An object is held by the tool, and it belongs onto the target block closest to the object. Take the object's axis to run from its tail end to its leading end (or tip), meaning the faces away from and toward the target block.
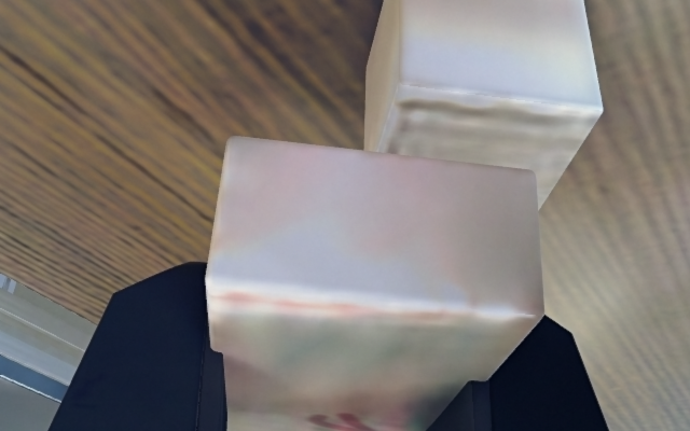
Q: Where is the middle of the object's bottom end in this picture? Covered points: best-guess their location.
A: (346, 281)

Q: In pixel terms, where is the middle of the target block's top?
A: (473, 160)

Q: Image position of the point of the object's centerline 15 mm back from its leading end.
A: (339, 401)

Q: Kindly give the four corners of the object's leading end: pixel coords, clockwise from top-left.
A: (227, 131), (538, 166), (416, 368), (230, 350)

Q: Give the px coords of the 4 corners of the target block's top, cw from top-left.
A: (396, 82), (607, 110), (534, 223), (360, 203)

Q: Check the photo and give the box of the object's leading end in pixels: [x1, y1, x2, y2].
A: [227, 131, 538, 368]

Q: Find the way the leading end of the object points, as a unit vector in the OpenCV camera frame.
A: [0.06, -0.87, 0.48]

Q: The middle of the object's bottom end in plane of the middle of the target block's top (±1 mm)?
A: No

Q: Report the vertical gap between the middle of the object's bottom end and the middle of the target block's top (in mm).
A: 24.9 mm

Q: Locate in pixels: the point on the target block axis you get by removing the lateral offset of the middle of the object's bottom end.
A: (482, 313)

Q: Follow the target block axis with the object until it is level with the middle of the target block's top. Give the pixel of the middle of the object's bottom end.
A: (353, 123)

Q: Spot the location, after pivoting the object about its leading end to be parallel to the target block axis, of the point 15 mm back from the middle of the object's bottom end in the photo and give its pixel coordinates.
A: (341, 398)

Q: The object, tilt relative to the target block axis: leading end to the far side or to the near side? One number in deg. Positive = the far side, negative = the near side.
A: -4.2

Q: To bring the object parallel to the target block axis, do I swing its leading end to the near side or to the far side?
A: Far side

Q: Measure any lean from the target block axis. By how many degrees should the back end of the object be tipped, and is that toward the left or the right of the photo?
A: 1.5°, toward the right.

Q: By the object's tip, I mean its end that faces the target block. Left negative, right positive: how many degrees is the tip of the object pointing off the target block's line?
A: 1.5°

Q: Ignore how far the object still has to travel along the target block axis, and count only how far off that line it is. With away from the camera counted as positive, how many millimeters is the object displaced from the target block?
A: -8.9 mm

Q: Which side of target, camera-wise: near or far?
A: Near.

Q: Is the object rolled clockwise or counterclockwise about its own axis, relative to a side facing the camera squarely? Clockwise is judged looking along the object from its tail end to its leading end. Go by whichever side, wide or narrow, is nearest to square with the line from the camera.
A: Clockwise

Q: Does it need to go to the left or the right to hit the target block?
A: right

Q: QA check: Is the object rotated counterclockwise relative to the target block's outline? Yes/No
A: Yes

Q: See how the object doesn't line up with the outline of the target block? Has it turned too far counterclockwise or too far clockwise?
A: counterclockwise
